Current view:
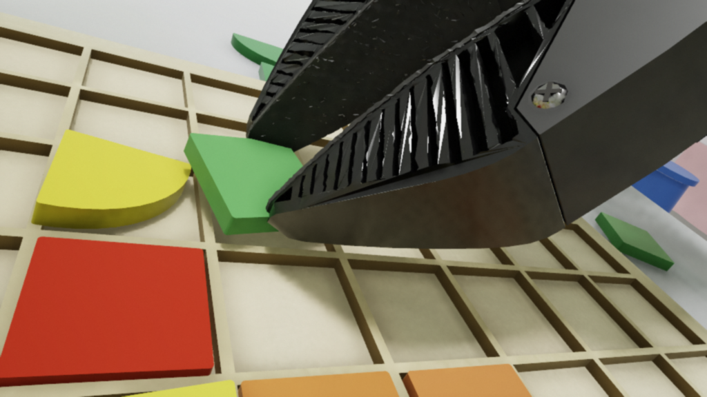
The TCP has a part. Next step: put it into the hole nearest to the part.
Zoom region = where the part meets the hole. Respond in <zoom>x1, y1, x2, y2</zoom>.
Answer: <zoom>130, 70, 400, 340</zoom>
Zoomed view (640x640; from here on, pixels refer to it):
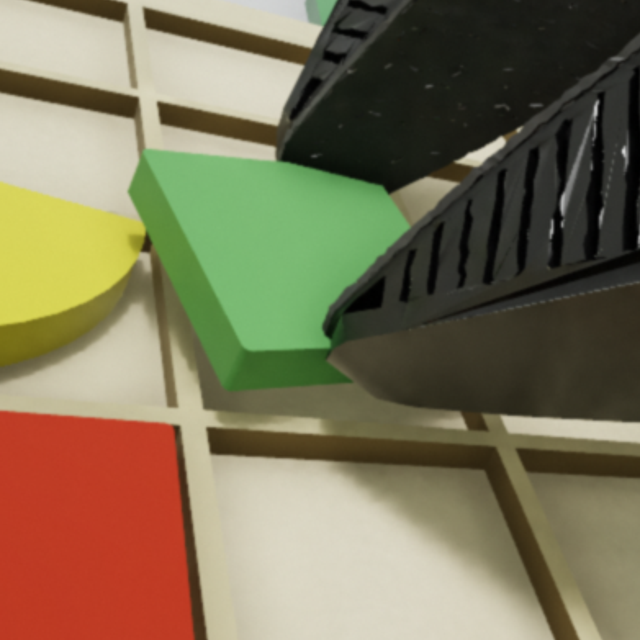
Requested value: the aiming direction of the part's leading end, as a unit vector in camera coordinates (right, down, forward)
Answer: [-0.48, 0.72, 0.50]
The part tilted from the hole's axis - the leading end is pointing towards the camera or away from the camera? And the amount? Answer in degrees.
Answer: Away, 3°
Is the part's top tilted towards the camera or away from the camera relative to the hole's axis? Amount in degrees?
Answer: Towards, 3°
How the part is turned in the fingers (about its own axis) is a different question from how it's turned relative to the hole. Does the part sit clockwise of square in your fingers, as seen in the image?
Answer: No
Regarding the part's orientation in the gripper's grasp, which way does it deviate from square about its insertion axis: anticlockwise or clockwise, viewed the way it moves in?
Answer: Anticlockwise
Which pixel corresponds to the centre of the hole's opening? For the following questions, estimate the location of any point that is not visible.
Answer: [327, 328]
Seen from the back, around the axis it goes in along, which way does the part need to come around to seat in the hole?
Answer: Clockwise
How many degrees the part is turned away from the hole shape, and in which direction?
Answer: 17° counterclockwise
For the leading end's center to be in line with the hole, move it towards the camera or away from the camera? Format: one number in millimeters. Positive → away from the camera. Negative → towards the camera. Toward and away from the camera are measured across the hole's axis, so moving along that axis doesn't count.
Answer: 1.3
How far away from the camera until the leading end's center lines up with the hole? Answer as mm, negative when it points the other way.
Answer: 1.3
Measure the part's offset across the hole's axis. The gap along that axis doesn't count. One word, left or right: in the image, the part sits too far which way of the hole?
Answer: left
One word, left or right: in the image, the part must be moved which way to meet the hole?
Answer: right
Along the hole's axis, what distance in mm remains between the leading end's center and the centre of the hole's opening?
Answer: 4.8 mm
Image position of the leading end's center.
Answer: [299, 283]
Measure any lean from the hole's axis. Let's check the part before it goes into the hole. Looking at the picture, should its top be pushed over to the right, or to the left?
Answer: Left
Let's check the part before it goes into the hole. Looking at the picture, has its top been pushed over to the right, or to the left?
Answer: Right
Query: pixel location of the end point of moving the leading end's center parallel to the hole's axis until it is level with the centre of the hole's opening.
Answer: [286, 322]
